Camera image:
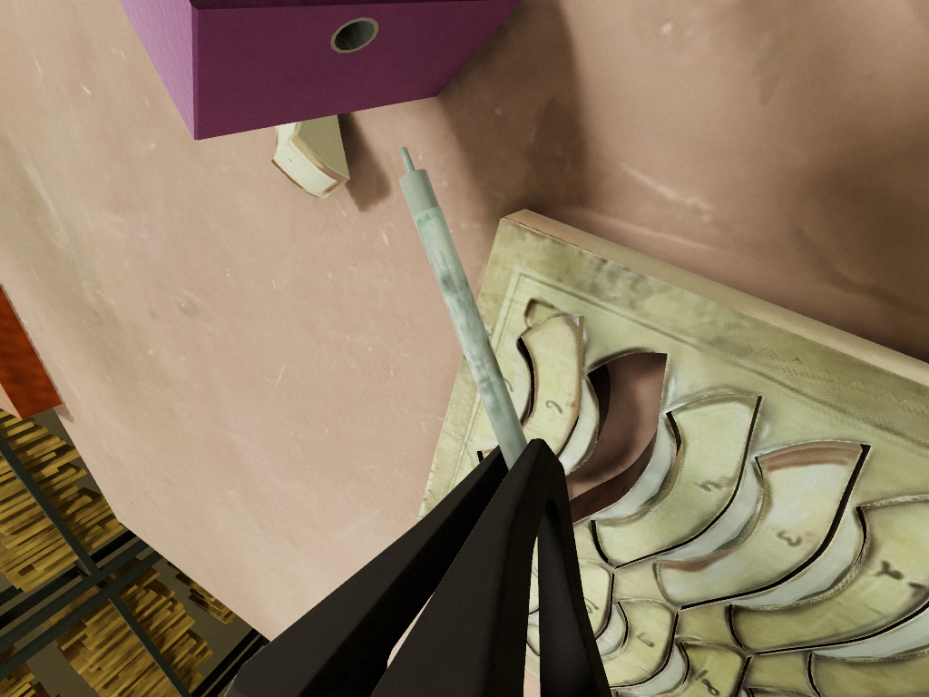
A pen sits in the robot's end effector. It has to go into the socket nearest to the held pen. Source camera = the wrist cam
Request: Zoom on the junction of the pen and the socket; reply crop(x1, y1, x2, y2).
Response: crop(190, 0, 530, 340)
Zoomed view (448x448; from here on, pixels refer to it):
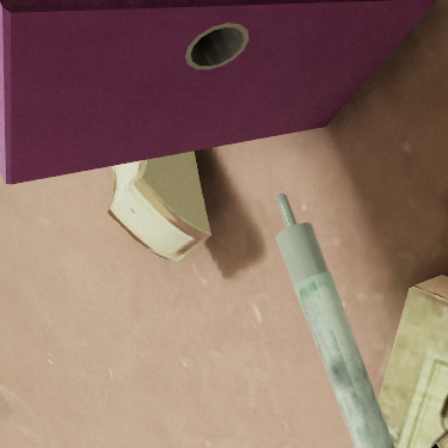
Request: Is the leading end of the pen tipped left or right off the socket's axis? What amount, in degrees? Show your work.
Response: Leading end at (279, 193)
30 mm back along its center line: (337, 348)
If it were straight, that would be at (345, 346)
The difference has a component of 8.4 px left
At about 5.16 px/mm, that's 8.4 / 5.16 = 1.6 mm
Its rear end leans asin(1.6 / 30) = 3° that way, so its leading end points right
Final answer: Right, 3 degrees
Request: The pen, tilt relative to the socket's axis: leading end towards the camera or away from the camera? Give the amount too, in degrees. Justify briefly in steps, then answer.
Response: If it were straight, the pen would be seen about 75° from end-on
It's seen about 70° from end-on
Its rear end leans 75 - 70 = 5° towards the camera, so its leading end points away from the camera
Final answer: Away, 5 degrees
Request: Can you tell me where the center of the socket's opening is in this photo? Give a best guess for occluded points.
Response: (217, 47)
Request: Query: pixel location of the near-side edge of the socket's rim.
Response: (210, 31)
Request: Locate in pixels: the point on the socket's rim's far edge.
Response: (223, 61)
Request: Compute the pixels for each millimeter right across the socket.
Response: 5.8
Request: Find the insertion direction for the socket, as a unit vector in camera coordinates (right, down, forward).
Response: [-0.40, -0.89, -0.22]
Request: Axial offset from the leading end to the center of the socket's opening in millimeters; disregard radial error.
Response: 25.3 mm
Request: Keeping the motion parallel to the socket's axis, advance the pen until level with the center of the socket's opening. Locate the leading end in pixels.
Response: (216, 48)
